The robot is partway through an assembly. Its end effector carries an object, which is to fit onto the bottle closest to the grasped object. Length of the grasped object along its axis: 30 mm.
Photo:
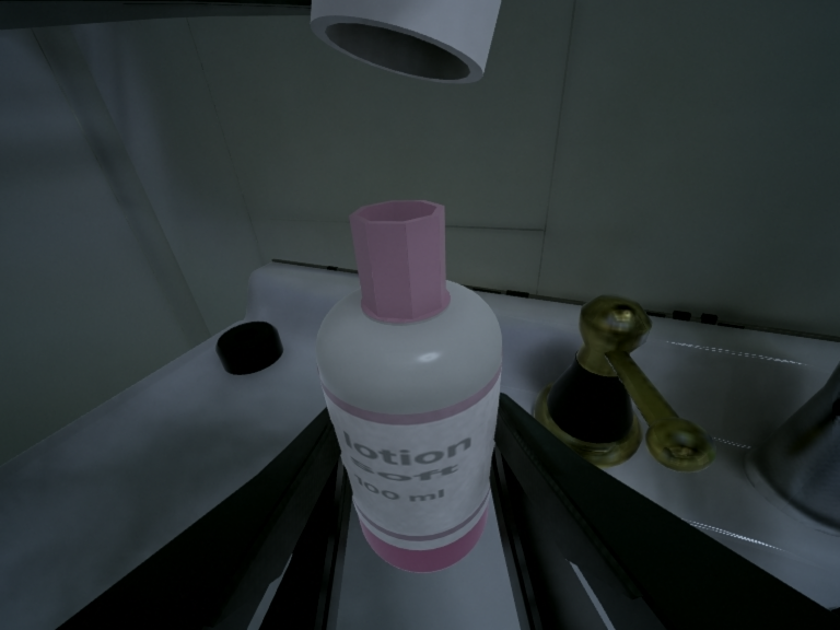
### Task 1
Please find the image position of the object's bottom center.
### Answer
[399, 55]

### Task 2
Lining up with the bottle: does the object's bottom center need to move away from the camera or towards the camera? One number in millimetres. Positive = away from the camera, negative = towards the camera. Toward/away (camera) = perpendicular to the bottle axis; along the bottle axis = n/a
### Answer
+8.4

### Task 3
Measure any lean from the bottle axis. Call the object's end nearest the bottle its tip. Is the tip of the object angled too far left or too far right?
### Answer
Too far left

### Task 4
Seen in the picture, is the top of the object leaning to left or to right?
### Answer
right

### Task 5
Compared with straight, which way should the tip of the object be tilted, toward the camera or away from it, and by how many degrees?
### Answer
Away from the camera, 5°

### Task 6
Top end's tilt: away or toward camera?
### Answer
away

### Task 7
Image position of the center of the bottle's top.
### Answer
[396, 210]

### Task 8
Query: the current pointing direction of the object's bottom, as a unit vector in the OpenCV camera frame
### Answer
[-0.21, 0.89, 0.41]

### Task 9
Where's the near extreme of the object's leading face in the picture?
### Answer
[403, 27]

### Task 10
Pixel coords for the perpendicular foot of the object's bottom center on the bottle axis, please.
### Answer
[383, 64]
